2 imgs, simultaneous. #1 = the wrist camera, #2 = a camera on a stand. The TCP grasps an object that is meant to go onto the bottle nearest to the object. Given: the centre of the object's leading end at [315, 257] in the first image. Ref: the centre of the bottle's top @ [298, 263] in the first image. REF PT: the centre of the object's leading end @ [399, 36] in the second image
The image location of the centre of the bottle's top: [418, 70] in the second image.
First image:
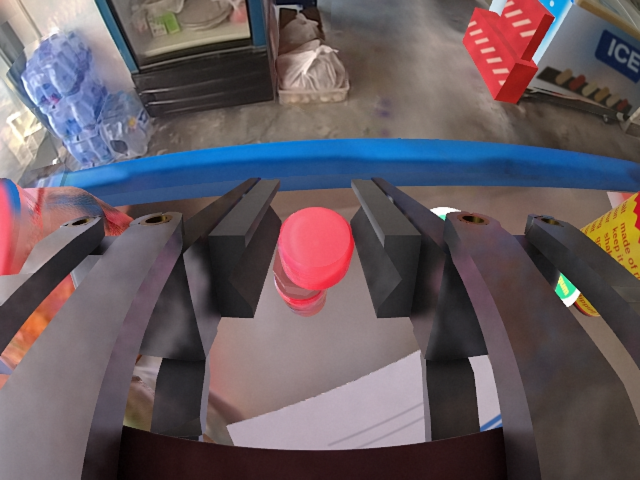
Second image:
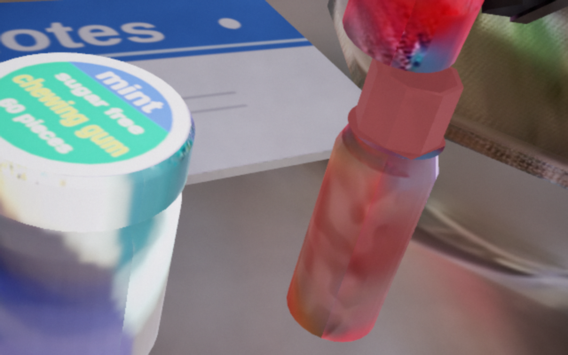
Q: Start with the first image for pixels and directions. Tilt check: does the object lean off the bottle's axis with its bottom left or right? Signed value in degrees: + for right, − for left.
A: -1

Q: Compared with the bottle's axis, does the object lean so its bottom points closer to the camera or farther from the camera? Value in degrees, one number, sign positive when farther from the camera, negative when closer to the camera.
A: -7

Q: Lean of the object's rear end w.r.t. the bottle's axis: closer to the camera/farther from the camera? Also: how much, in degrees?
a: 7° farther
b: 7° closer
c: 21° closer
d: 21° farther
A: a

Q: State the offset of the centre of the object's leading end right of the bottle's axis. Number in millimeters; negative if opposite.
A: 7.7

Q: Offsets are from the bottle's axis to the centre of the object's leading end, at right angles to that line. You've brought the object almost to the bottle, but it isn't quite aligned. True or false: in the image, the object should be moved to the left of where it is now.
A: True
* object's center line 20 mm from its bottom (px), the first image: [315, 234]
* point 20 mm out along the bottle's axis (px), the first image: [295, 248]
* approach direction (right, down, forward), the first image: [-0.01, 0.35, 0.94]
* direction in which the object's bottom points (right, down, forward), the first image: [-0.01, 0.47, 0.88]
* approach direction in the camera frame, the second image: [-0.22, 0.78, 0.58]
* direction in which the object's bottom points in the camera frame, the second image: [-0.23, 0.70, 0.68]
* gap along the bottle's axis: 8.5 mm
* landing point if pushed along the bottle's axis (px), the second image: [389, 66]
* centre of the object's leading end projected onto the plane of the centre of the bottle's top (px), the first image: [315, 263]

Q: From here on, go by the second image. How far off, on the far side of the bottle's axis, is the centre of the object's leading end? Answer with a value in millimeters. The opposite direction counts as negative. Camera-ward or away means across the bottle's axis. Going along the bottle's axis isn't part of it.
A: -3.4

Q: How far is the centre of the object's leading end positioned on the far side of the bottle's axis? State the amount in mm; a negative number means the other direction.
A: -3.4
